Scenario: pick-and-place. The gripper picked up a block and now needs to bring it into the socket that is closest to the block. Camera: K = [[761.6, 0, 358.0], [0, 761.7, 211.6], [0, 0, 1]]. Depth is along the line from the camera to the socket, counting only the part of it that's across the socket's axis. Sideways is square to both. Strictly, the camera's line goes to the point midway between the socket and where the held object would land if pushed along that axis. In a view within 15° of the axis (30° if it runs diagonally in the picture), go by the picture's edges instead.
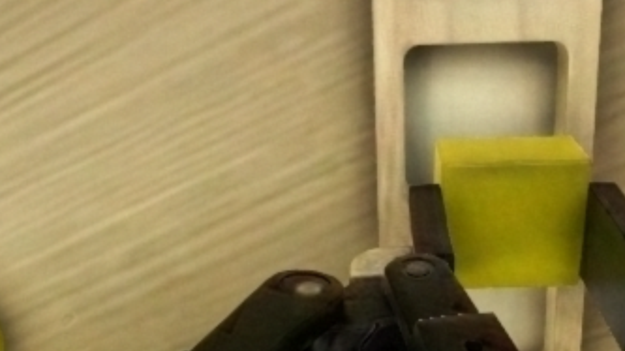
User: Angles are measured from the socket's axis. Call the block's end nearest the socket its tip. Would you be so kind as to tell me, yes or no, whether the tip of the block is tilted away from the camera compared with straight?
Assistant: No

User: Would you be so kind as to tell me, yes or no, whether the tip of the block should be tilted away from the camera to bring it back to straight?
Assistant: Yes

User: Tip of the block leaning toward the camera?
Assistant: Yes

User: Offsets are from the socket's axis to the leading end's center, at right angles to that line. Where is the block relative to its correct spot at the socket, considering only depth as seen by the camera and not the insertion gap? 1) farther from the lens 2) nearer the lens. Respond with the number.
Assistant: 1
